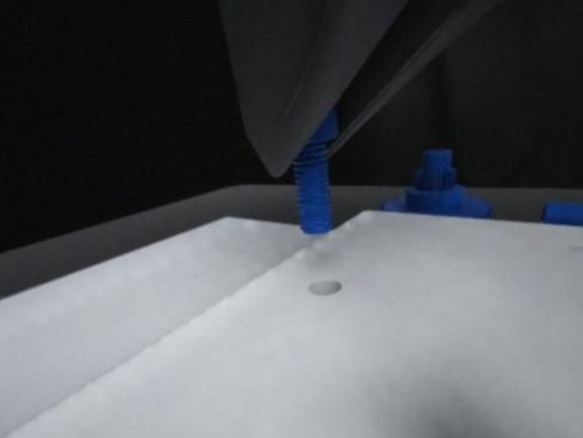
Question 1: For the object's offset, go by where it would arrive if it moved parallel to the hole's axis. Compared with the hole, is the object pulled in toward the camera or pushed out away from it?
Pulled in

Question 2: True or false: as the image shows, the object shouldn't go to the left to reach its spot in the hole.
True

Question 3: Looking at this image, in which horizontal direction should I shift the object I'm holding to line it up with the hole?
To the right.

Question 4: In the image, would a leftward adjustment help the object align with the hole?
No
